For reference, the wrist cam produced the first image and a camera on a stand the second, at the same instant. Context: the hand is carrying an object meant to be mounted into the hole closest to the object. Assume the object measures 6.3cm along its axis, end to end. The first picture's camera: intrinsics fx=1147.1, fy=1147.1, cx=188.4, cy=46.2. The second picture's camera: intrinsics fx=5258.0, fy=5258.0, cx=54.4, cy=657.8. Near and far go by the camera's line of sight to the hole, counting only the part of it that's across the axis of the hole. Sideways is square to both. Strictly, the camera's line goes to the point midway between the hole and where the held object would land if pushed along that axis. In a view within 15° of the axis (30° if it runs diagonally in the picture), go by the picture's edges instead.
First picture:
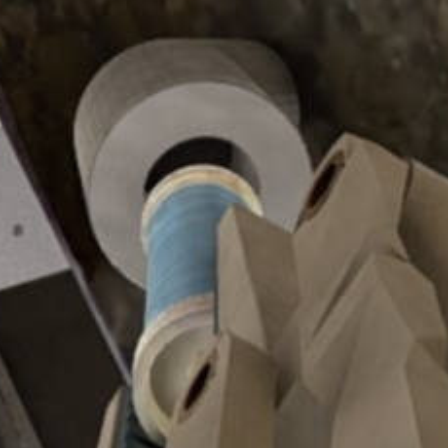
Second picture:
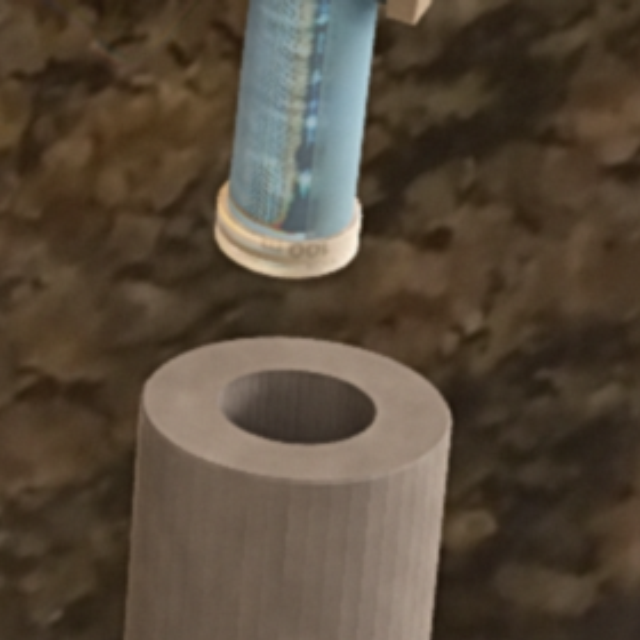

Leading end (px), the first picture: [201, 220]
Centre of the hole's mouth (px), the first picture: [202, 192]
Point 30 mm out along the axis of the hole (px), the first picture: [230, 245]
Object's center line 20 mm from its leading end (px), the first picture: [205, 263]
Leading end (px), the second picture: [285, 240]
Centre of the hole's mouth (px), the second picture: [296, 406]
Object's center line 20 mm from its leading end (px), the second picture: [298, 119]
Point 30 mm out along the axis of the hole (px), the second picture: [311, 219]
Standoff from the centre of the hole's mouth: 29.1 mm
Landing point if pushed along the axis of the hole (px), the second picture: [270, 422]
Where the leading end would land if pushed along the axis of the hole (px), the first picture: [177, 172]
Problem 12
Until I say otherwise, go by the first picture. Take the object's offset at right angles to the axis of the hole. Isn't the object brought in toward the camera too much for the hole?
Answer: Yes
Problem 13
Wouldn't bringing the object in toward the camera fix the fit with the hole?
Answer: No
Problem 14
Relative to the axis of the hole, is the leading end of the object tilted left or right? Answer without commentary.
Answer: Right
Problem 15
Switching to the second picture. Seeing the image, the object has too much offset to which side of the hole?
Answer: The left
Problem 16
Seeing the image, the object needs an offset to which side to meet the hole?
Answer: The right
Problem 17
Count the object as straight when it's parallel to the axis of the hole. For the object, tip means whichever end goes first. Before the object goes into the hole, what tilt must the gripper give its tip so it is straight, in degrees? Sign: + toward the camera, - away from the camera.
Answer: +8°
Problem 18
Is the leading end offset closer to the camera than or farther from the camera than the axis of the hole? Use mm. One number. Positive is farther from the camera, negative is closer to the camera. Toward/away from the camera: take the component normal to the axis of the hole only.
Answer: -5.6
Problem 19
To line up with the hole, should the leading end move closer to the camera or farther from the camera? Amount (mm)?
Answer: 5.6 mm farther
